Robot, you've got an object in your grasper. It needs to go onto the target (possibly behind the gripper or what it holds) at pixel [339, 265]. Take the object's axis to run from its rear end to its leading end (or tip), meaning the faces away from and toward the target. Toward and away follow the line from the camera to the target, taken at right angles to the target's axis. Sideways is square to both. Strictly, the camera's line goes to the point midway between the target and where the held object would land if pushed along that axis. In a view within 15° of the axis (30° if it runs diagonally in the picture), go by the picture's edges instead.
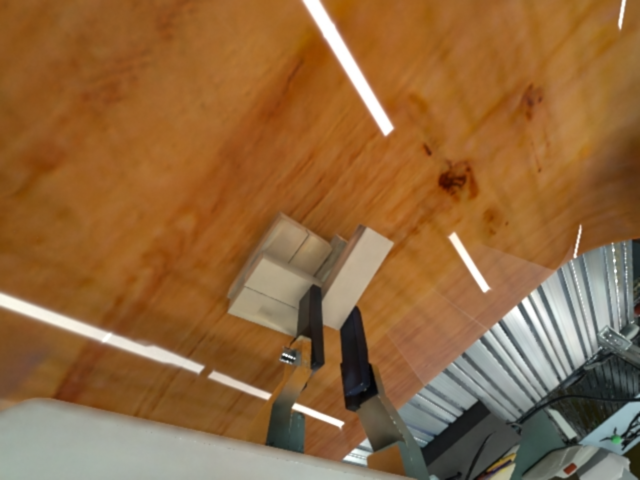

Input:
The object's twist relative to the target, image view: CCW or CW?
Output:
CCW
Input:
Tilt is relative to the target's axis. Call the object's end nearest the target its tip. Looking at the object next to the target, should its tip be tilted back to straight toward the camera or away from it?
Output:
Its tip should be tilted back toward the camera.
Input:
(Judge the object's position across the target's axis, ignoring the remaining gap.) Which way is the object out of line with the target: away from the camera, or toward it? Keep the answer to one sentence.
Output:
It is out of line toward the camera.
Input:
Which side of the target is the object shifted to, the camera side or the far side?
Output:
The camera side, 2 mm.
